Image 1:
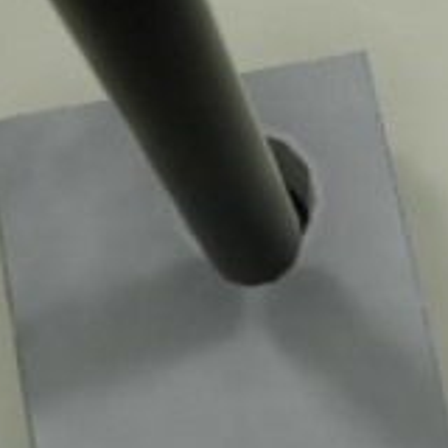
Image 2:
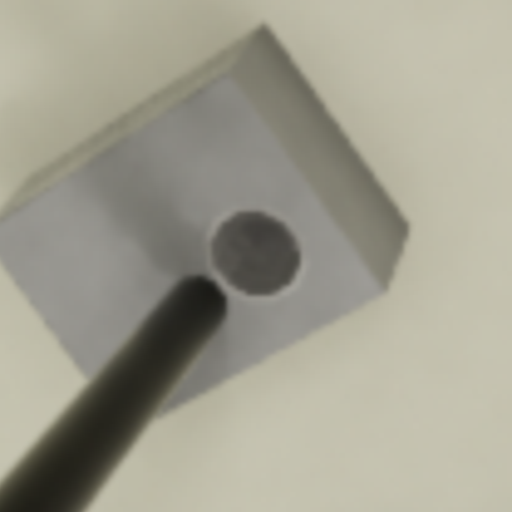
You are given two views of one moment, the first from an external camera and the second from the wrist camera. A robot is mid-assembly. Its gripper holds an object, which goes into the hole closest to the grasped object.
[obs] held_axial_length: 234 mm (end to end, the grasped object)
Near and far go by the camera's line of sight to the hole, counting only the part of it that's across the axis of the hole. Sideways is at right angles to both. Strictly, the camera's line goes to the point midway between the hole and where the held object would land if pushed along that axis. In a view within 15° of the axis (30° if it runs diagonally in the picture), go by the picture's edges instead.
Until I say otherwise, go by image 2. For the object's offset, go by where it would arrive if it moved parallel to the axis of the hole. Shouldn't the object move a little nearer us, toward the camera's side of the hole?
Yes
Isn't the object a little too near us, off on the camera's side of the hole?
No
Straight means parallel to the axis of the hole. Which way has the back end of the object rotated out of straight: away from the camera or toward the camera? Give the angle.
Toward the camera, 9°
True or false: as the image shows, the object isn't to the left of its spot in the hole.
False
